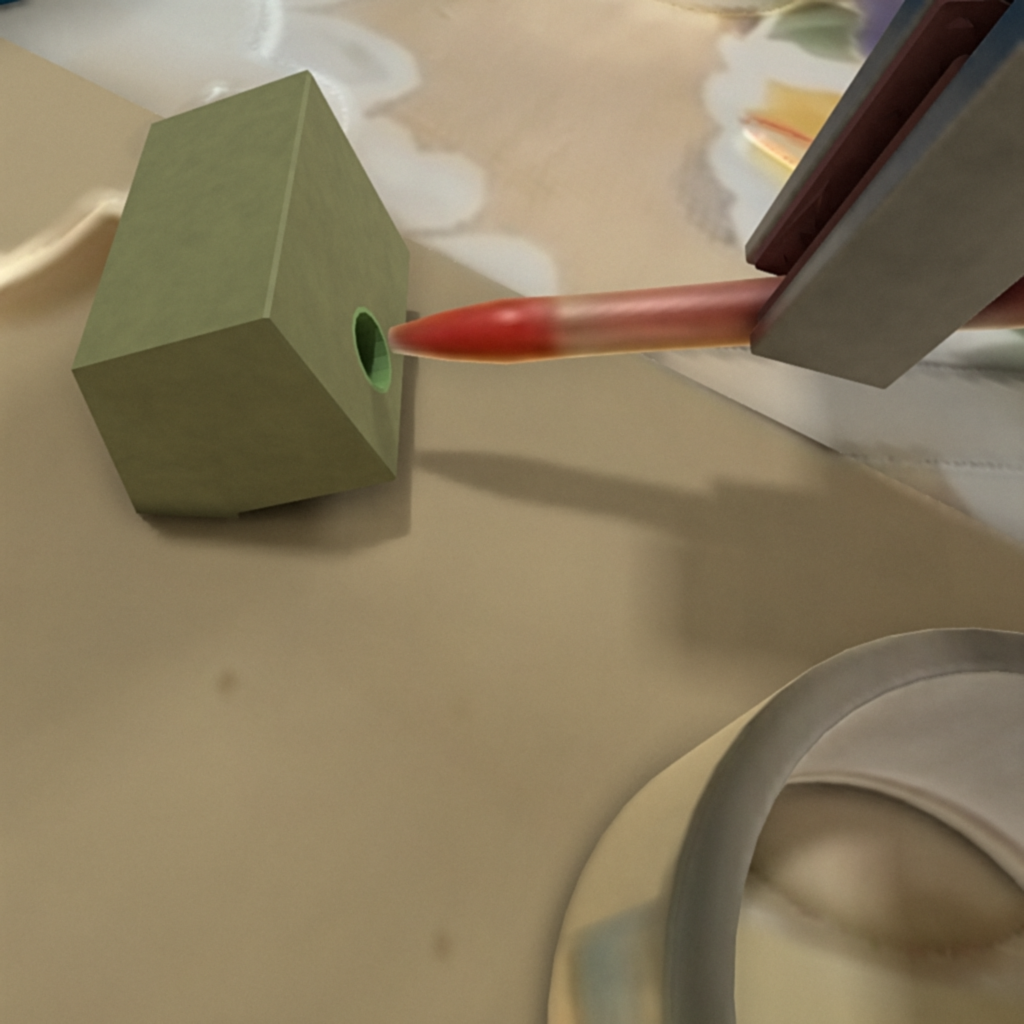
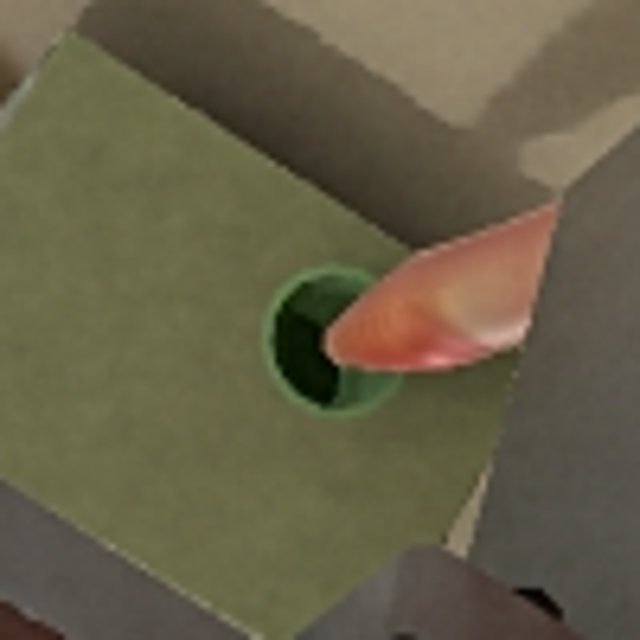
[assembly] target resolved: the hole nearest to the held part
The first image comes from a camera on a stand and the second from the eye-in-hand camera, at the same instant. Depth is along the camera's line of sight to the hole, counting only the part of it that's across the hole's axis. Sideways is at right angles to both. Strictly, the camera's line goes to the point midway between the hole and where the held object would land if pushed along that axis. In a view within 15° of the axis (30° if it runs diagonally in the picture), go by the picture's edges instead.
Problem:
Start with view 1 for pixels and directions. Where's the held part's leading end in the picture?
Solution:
(392, 340)
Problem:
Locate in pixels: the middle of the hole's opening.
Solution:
(372, 350)
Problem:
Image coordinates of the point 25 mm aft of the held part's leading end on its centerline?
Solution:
(536, 328)
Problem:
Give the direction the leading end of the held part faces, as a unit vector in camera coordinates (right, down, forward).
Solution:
[-0.97, 0.03, 0.24]
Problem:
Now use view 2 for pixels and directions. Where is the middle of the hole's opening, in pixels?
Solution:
(337, 341)
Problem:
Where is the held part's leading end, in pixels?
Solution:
(344, 343)
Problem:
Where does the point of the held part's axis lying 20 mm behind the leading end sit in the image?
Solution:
(443, 307)
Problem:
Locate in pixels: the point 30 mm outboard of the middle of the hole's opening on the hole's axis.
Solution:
(440, 290)
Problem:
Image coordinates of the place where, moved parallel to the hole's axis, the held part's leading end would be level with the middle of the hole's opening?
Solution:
(331, 350)
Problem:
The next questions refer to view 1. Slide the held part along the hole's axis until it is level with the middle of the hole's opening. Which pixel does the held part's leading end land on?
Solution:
(370, 345)
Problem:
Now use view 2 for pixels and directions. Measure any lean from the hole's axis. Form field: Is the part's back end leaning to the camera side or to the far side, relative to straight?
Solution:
The back end leans 8° to the far side.
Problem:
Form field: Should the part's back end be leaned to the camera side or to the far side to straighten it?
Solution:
The back end should be leaned 8° to the camera side.
